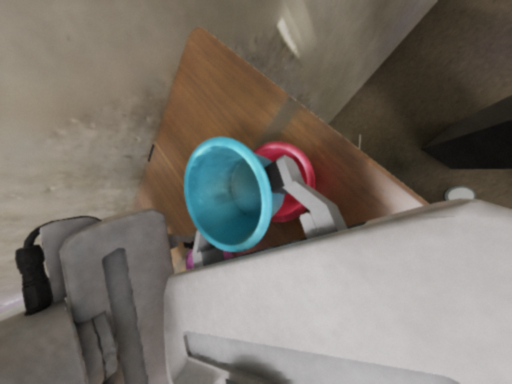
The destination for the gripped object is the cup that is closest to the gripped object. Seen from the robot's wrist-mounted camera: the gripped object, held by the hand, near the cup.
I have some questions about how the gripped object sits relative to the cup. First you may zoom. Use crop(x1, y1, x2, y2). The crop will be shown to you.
crop(210, 110, 350, 250)
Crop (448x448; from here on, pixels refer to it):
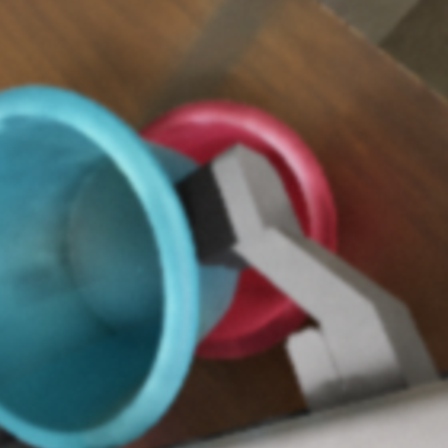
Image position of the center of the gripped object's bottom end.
(146, 248)
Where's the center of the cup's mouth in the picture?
(198, 233)
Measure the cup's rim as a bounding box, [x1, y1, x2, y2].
[110, 120, 309, 341]
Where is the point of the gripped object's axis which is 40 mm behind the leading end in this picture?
(46, 274)
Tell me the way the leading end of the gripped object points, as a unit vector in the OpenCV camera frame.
[0.53, -0.16, 0.83]
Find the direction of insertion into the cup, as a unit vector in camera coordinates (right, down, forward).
[0.54, -0.12, 0.83]
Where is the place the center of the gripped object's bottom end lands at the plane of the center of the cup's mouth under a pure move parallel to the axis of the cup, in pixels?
(158, 246)
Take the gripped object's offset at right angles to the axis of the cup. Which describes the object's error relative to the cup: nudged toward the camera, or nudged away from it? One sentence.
It's nudged away from the camera.
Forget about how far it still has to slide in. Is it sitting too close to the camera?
No
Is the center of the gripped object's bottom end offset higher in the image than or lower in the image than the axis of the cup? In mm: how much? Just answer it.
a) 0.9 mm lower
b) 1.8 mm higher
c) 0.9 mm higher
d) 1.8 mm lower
d
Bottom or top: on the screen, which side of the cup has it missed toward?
bottom
